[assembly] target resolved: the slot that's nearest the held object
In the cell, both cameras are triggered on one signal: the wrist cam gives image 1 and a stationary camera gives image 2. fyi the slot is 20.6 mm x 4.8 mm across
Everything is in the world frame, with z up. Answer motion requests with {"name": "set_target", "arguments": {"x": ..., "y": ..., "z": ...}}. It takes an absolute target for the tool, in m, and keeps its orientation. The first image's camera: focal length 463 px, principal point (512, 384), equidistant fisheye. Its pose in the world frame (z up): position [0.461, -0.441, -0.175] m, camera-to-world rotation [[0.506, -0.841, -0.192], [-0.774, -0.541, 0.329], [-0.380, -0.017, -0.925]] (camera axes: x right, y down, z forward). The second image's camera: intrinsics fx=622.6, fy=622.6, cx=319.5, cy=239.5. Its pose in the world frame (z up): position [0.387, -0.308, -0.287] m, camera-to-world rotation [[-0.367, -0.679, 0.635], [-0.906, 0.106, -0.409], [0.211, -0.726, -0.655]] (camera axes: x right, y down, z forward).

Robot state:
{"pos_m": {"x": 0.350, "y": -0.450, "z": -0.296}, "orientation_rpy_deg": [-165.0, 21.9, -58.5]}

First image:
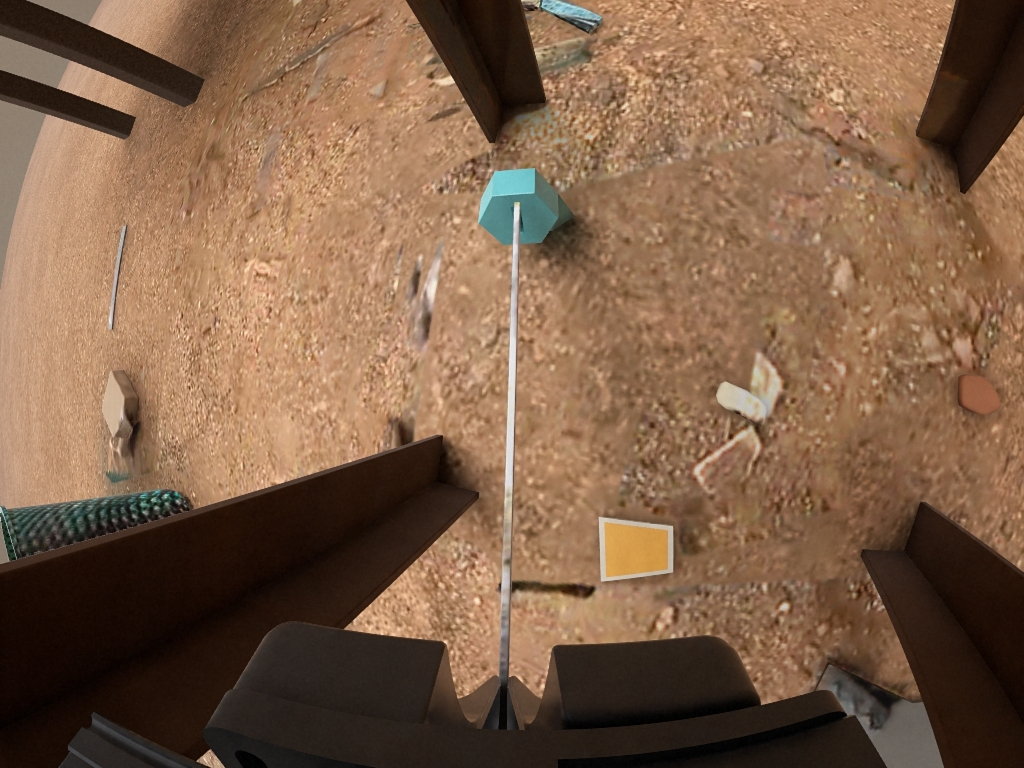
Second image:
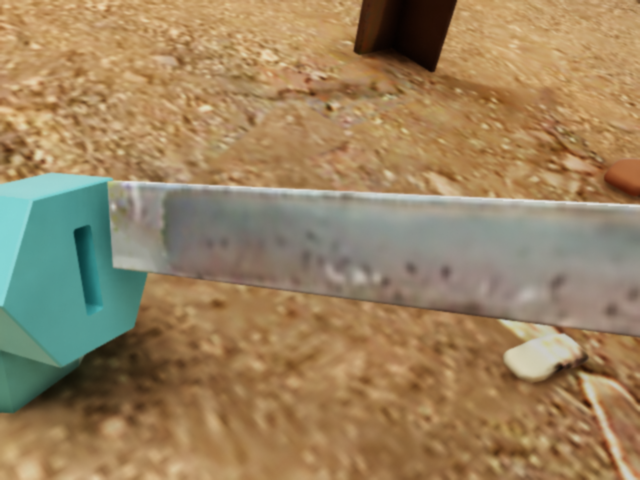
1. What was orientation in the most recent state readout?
[-165.0, 21.9, -58.5]
